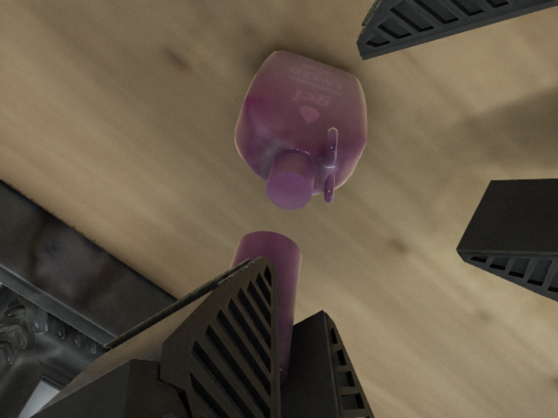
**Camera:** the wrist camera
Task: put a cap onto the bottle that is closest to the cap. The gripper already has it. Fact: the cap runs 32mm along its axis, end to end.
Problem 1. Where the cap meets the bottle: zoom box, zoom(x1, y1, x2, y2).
zoom(190, 140, 350, 300)
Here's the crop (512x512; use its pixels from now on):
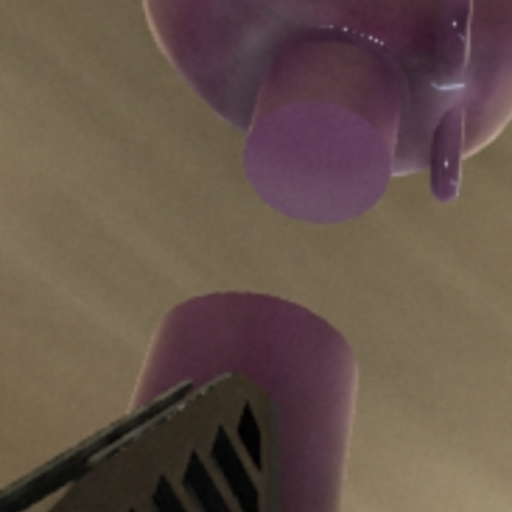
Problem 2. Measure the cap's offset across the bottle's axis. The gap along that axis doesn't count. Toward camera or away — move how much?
6.3 mm toward the camera.
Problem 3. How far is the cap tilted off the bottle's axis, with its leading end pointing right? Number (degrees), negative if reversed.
0.5
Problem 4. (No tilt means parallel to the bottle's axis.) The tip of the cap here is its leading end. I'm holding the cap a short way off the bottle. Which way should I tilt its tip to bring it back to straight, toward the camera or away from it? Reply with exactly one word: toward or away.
away
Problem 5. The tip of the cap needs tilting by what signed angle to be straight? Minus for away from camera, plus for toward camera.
-9.0°
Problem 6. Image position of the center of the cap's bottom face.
[255, 356]
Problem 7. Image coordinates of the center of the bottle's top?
[317, 163]
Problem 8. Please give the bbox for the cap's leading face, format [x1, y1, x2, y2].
[152, 284, 360, 422]
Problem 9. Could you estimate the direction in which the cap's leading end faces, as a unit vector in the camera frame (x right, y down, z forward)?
[0.16, -0.71, 0.68]
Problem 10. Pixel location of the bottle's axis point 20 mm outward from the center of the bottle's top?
[283, 331]
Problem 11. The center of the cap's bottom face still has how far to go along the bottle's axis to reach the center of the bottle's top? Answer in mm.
16.1 mm
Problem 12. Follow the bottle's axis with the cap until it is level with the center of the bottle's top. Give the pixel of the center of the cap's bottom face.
[284, 222]
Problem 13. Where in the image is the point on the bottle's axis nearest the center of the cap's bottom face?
[290, 295]
